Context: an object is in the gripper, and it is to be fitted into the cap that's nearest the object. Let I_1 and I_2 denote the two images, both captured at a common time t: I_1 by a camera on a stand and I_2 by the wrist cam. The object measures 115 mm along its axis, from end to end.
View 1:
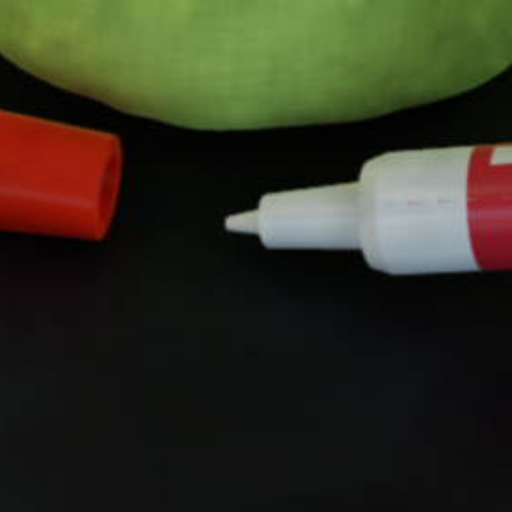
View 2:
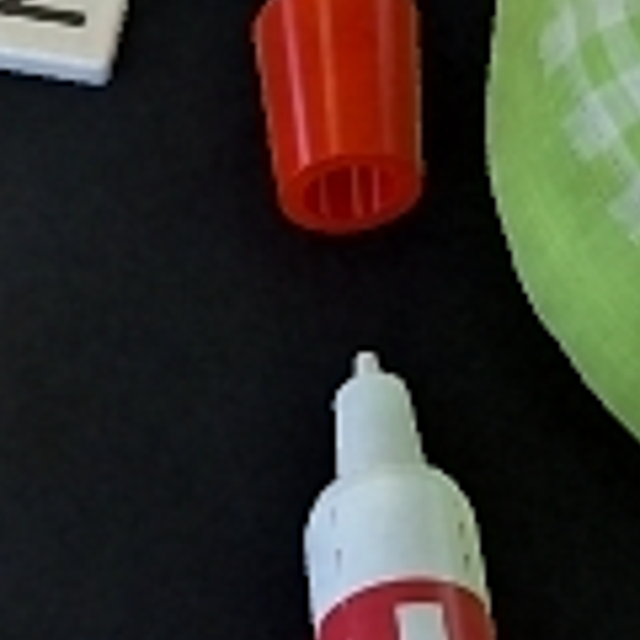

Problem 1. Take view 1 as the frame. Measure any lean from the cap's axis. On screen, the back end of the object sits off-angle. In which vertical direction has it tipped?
Up
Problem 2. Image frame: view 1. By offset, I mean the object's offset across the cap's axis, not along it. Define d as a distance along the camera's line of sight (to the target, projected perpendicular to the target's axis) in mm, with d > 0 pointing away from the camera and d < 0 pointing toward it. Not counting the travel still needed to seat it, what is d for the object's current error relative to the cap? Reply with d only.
2.6
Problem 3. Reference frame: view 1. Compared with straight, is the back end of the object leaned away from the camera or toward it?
Toward the camera
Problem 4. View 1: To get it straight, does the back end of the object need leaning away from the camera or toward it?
Away from the camera
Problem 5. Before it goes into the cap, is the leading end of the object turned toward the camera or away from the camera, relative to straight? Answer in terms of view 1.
away
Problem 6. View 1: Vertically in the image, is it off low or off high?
Low
